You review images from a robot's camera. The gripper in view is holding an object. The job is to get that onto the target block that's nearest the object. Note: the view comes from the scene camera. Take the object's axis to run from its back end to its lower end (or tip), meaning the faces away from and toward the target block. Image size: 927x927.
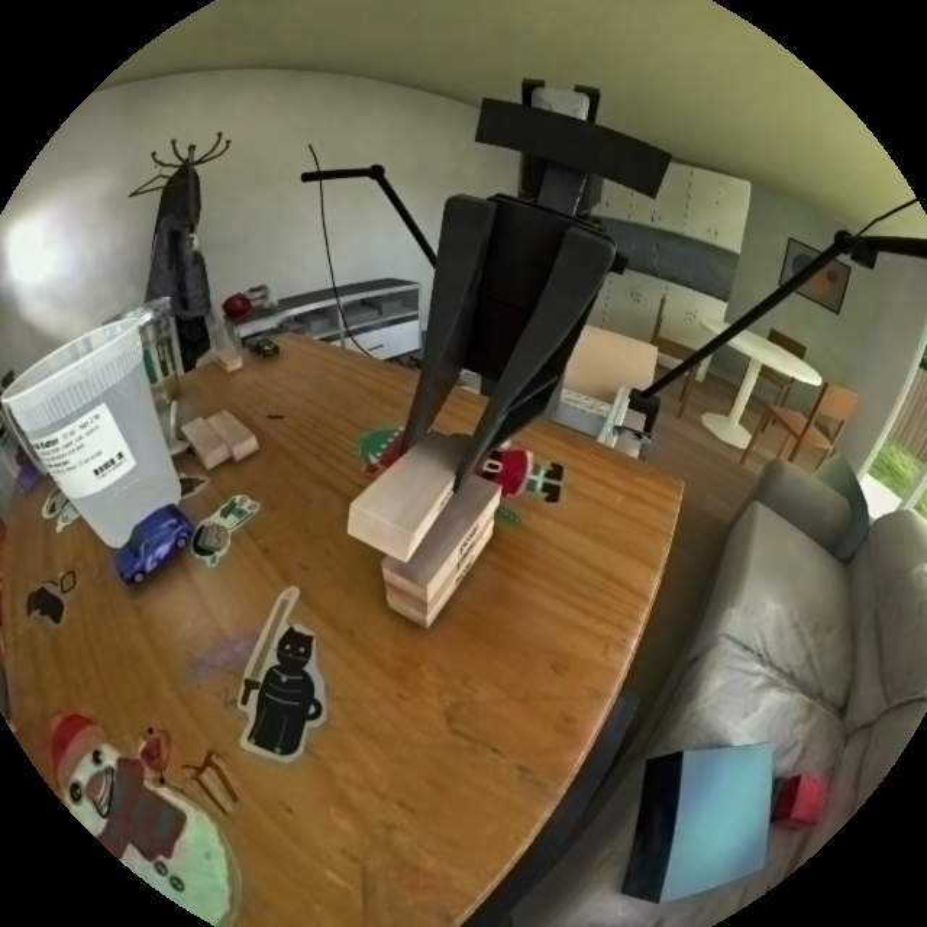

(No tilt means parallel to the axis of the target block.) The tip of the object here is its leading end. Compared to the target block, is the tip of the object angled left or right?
Left.

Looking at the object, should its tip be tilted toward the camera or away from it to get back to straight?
away

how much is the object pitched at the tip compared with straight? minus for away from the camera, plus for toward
+7°

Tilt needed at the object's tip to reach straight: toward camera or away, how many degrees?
Away, 7°

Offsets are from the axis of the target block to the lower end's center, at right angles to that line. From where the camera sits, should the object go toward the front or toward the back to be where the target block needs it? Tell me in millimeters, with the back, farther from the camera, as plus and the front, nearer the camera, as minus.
+6.0 mm

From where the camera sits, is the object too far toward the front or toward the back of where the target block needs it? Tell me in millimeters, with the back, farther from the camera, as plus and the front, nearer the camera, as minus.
-6.0 mm

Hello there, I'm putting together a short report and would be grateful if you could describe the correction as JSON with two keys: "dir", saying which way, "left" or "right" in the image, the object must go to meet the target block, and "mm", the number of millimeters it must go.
{"dir": "right", "mm": 14.1}

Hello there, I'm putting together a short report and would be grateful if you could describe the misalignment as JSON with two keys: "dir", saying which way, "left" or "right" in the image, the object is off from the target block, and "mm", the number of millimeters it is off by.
{"dir": "left", "mm": 14.1}

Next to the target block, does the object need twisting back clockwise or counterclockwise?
clockwise
